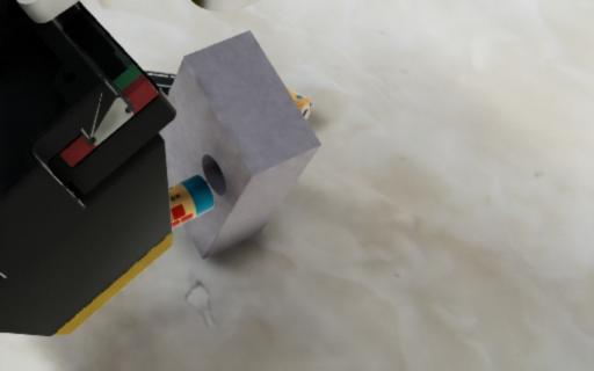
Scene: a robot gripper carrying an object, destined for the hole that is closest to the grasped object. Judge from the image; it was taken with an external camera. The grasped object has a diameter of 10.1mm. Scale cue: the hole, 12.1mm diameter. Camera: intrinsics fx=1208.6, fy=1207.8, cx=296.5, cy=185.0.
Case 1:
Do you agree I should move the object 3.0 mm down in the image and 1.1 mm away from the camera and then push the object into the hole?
Not yet. That move goes the wrong way. Tilt the object's rear end 3° toward the camera, pivoting on its leading end. Shift the object 3.0 mm up in the image and 1.1 mm away from the camera. Then guide it straight in.
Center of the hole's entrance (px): (213, 175)
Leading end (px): (206, 190)
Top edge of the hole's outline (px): (204, 154)
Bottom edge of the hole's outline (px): (223, 195)
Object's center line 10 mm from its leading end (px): (174, 206)
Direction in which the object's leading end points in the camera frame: [0.83, -0.41, 0.38]
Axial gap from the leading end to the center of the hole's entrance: 4.2 mm
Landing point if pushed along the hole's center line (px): (219, 184)
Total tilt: 4°
